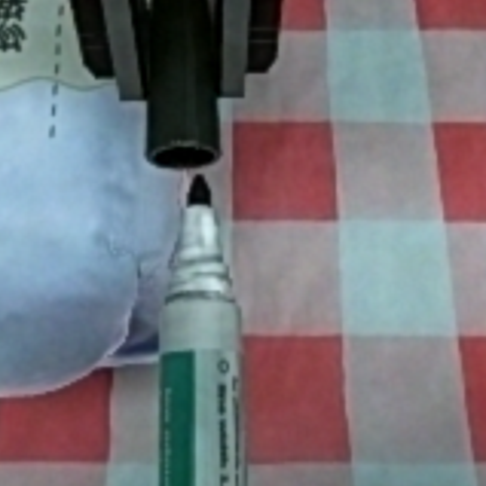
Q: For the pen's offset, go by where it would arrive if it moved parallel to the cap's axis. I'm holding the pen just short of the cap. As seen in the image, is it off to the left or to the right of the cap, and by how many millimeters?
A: To the right, 3 mm

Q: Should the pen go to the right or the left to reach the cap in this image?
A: The left
